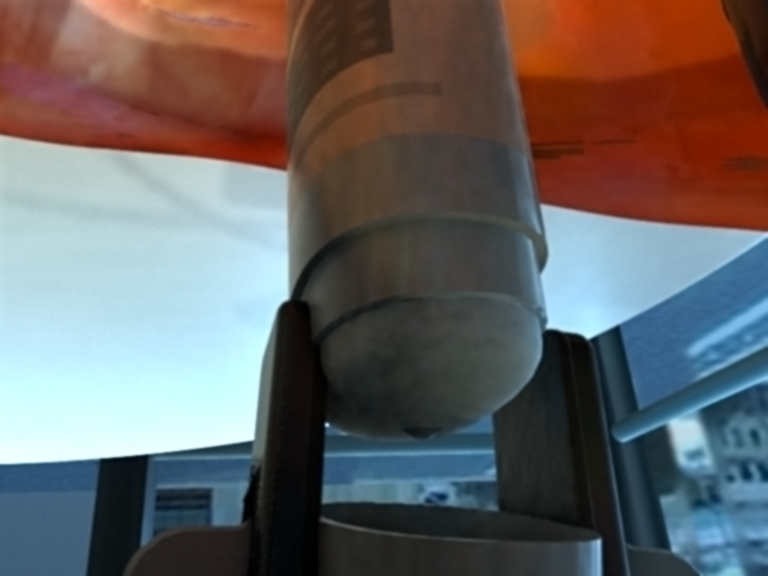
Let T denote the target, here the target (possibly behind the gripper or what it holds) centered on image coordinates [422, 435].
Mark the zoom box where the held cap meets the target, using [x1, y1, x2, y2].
[190, 106, 660, 576]
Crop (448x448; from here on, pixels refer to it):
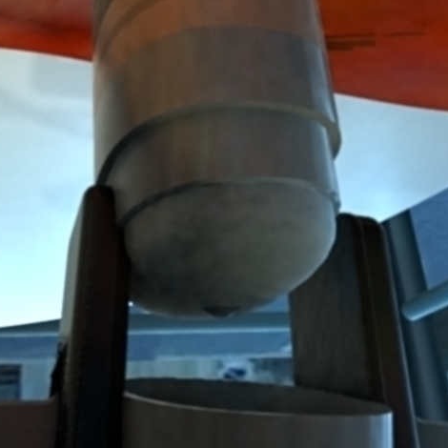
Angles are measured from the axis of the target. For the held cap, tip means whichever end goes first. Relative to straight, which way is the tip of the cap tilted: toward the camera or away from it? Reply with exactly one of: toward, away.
toward
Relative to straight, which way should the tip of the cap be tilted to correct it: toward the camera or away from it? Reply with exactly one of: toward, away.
away
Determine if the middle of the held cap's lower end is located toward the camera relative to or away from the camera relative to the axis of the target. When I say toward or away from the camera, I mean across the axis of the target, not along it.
Away
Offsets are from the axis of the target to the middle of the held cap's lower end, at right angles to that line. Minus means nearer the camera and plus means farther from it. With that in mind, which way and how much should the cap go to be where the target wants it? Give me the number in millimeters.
-1.7 mm
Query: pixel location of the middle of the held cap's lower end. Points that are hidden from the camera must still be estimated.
(234, 392)
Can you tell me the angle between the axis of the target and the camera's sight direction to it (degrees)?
78
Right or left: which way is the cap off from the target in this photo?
It's off to the right.
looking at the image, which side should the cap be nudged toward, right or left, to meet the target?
left
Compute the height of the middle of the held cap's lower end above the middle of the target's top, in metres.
0.0096
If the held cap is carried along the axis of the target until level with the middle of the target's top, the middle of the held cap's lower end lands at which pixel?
(227, 316)
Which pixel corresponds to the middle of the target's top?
(221, 313)
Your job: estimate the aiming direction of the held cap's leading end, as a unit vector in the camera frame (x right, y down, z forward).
[0.05, -0.97, 0.24]
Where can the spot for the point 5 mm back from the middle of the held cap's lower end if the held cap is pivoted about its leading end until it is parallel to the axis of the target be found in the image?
(238, 434)
